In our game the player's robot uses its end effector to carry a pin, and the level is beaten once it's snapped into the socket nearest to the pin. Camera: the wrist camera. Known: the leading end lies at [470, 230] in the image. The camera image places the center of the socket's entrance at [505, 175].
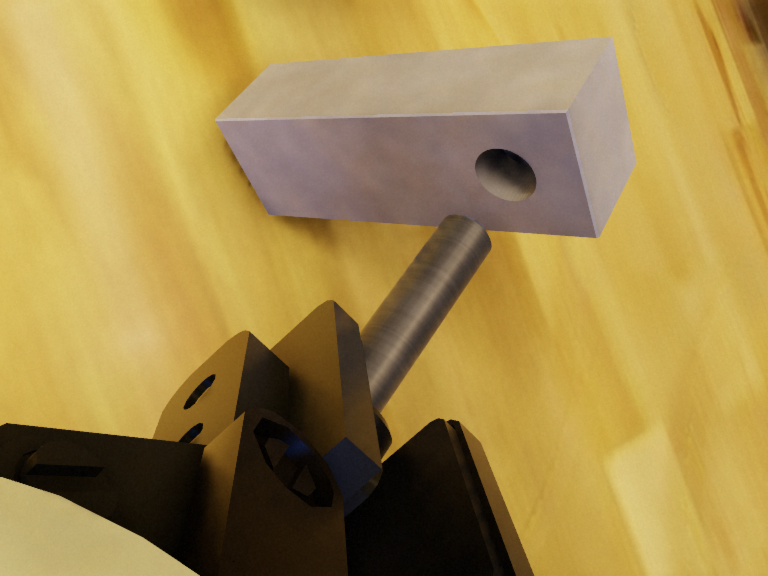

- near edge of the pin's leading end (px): [479, 215]
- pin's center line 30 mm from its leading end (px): [380, 357]
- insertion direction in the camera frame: [0.48, -0.70, 0.54]
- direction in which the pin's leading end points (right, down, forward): [0.53, -0.71, 0.46]
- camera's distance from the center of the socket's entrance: 15.7 cm
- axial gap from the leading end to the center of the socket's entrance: 1.90 cm
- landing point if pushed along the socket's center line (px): [512, 164]
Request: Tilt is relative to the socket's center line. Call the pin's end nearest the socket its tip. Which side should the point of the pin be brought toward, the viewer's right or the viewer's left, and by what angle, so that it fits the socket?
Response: The viewer's left, 2°
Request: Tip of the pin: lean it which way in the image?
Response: Left
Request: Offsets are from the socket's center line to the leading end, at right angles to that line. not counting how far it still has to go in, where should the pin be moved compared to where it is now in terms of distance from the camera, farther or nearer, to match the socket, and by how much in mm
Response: farther, 3.6 mm
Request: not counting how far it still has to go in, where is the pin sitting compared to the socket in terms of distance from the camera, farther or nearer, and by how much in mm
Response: nearer, 3.6 mm
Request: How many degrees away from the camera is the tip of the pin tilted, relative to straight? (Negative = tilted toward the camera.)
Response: -5°
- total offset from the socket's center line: 0.36 cm
